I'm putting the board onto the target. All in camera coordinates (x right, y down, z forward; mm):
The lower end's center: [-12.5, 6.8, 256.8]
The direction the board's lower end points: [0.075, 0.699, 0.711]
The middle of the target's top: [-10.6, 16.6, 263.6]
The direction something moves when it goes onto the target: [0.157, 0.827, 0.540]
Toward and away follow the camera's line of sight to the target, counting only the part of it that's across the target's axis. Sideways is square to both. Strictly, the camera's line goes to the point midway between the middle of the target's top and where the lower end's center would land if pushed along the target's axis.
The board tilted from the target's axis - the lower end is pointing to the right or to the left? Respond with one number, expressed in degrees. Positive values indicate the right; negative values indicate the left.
-2

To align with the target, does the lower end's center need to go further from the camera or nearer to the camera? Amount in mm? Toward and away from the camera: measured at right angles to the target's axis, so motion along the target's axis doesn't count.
further, 0.3 mm

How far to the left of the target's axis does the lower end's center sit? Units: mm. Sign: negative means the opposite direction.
0.2

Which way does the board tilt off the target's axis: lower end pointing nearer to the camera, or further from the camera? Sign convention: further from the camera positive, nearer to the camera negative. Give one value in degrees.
13
